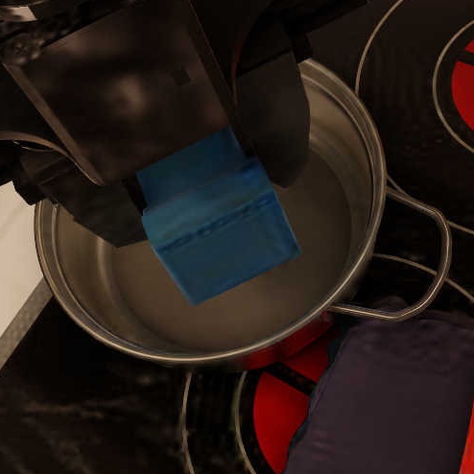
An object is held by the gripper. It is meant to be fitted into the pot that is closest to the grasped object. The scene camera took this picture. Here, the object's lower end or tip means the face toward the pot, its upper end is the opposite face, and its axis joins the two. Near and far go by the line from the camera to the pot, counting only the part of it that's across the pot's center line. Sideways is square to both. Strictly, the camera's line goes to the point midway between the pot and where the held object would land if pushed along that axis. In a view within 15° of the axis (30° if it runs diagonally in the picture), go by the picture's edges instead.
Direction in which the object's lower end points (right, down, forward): [0.32, 0.56, 0.77]

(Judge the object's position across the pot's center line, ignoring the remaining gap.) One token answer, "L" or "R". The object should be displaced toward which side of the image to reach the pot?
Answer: L

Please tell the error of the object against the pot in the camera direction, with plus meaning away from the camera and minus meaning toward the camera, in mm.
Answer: -10 mm

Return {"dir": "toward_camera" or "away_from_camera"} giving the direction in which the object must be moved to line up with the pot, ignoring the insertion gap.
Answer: {"dir": "away_from_camera"}
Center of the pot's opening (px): [201, 187]
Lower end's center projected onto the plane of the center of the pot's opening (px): [219, 213]
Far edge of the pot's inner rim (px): [135, 72]

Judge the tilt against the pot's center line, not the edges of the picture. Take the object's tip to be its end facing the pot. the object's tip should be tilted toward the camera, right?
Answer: no
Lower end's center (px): [206, 190]
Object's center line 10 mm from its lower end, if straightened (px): [195, 171]
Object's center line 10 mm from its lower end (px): [194, 167]
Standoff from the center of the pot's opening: 13 mm
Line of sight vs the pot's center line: 33°

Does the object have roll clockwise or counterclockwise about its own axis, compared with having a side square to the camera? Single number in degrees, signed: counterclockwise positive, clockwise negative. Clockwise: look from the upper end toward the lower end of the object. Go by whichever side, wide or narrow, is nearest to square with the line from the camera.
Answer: -3
